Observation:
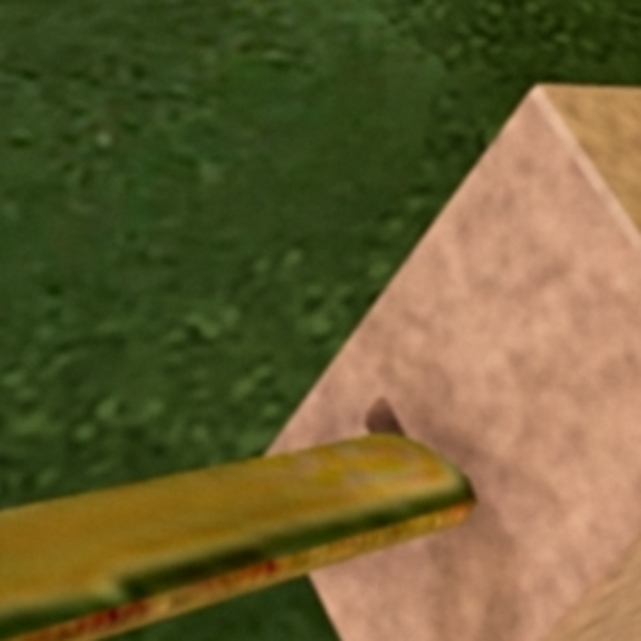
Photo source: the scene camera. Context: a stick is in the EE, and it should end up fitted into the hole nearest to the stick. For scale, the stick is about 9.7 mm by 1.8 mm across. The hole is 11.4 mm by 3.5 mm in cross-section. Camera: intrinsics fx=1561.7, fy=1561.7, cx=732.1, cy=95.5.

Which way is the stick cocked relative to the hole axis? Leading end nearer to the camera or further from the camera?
further

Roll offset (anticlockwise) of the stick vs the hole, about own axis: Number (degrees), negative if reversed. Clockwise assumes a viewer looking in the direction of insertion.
19

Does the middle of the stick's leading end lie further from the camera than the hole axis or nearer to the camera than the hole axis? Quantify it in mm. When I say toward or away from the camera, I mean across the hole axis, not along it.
nearer, 8.1 mm

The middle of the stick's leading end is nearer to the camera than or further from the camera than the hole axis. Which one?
nearer
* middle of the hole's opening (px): (404, 464)
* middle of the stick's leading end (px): (449, 469)
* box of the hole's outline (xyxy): [365, 397, 445, 534]
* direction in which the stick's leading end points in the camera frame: [0.42, 0.06, 0.90]
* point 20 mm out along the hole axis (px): (169, 514)
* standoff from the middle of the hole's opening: 2.7 mm
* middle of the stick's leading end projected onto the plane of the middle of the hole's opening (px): (476, 463)
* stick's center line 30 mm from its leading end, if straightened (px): (49, 556)
